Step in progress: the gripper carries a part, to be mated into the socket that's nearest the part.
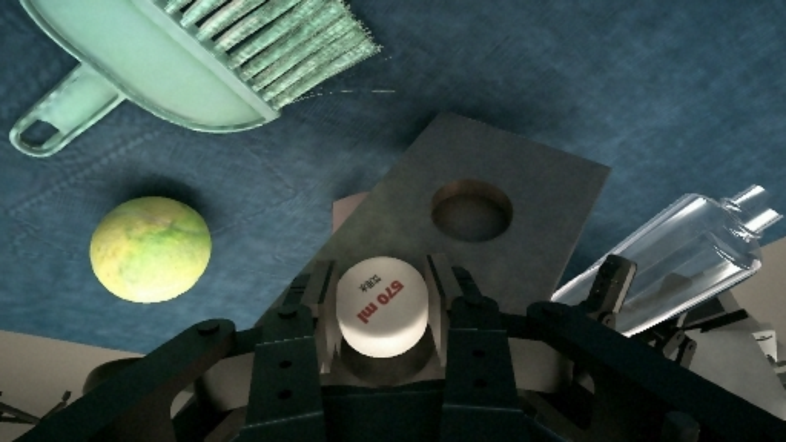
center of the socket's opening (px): (385, 334)
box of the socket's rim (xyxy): [335, 290, 435, 384]
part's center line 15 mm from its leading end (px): (380, 297)
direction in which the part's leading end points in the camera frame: [0.05, 0.61, 0.79]
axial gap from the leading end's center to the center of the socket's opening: 2.7 mm
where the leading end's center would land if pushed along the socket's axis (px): (384, 319)
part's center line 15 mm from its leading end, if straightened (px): (380, 297)
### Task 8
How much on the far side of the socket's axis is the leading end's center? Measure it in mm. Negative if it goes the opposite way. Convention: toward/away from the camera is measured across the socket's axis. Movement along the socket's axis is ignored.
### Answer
6.0
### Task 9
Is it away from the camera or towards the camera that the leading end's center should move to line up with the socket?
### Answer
towards
